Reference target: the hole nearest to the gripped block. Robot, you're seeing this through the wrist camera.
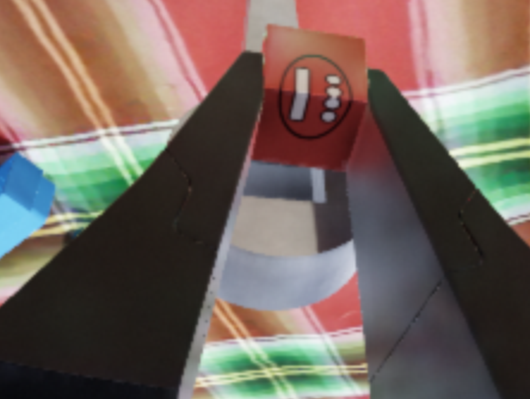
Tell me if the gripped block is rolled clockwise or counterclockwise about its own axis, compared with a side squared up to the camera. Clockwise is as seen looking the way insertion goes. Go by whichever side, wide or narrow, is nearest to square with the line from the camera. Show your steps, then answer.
Across its leading end, its midline runs from x=249, y=126 to x=345, y=139
Square to the camera, that would run from x=250, y=121 to x=345, y=144
So it's rolled about 9° counterclockwise
Answer: counterclockwise

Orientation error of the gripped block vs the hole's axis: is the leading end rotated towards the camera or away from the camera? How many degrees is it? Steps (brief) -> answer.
If it were straight, the gripped block would be seen about 45° from end-on
It's seen about 46° from end-on
Its rear end leans 46 - 45 = 1° away from the camera, so its leading end points towards the camera
Answer: towards, 1°

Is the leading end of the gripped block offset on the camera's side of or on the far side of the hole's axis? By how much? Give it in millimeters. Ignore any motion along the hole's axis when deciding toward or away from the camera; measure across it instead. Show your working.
Leading end at x=298, y=132, hole at x=277, y=164
Gap along the axis ≈ 14.1 mm
Pushed straight in, it lands at x=285, y=182
Its miss has a component of 15.8 px towards the camera
Scale that way ≈ 3.81 px/mm
Offset = 15.8 / 3.81 = 4.1 mm
Answer: camera's side, 4.1 mm

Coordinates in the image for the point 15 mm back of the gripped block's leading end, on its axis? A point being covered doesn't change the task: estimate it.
x=313, y=71

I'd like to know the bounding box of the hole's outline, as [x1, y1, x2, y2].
[230, 127, 325, 202]

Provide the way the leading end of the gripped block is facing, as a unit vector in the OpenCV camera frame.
[-0.20, 0.75, 0.63]

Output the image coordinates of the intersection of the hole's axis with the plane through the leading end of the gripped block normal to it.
x=289, y=114
